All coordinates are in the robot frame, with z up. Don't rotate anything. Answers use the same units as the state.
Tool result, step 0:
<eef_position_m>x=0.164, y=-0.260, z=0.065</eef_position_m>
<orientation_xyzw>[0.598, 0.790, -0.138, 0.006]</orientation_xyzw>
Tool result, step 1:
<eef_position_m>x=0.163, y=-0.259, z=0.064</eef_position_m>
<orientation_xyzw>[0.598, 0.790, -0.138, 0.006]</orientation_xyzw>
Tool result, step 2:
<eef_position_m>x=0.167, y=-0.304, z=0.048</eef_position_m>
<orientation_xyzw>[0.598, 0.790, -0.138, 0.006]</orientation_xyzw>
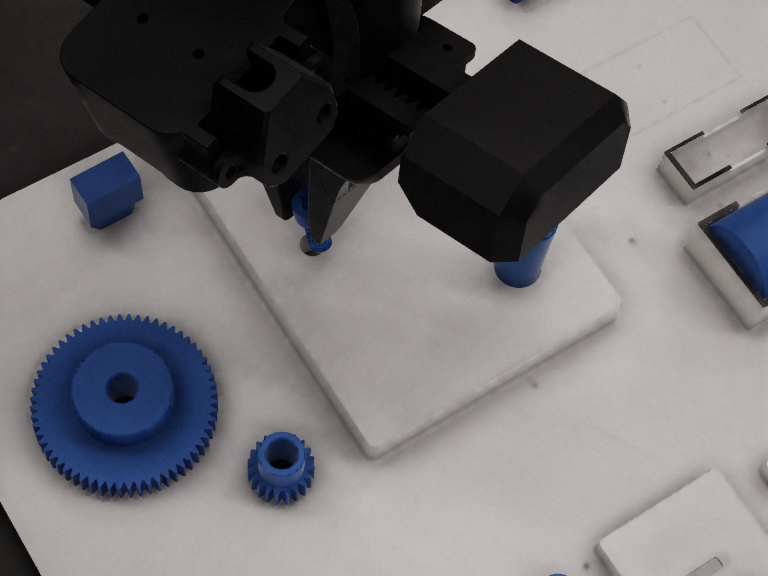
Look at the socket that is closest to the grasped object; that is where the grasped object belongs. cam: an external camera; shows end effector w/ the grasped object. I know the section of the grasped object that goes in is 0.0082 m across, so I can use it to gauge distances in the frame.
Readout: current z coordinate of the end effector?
0.048

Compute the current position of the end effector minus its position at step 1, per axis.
x=0.004, y=-0.045, z=-0.016
